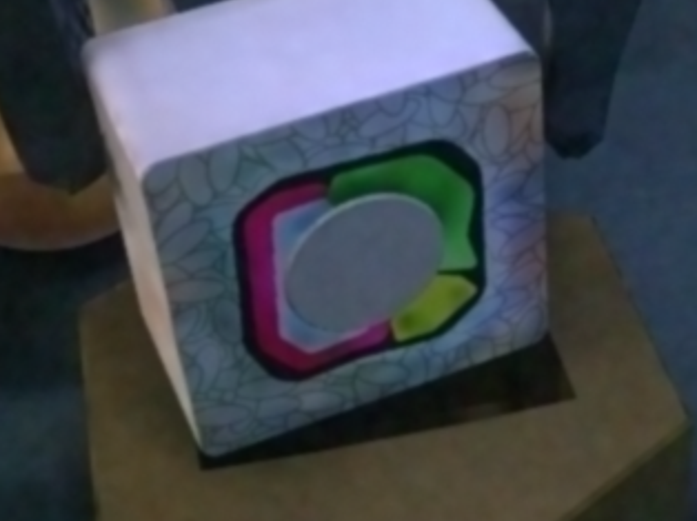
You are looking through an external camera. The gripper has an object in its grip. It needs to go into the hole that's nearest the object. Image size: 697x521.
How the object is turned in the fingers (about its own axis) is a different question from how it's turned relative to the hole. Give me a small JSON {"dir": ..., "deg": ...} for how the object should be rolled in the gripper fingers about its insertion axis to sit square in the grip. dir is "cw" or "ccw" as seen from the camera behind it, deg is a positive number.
{"dir": "cw", "deg": 21}
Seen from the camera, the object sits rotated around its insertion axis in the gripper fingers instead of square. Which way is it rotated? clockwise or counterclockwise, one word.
counterclockwise
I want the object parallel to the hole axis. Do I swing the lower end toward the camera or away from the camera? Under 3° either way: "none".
none
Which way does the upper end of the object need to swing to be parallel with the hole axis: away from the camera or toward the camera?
away
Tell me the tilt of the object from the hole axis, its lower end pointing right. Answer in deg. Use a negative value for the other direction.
+1
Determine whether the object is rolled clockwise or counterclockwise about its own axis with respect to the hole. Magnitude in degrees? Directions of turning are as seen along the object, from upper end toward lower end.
counterclockwise, 10°
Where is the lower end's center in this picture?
[343, 331]
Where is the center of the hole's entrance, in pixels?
[370, 358]
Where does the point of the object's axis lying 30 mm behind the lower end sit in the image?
[312, 100]
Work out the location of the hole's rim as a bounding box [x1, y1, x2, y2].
[176, 258, 578, 474]
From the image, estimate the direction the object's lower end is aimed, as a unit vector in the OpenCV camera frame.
[0.06, 0.76, 0.65]
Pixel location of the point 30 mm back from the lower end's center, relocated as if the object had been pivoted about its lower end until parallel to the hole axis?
[319, 93]
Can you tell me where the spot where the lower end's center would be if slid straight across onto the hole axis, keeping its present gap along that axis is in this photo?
[367, 329]
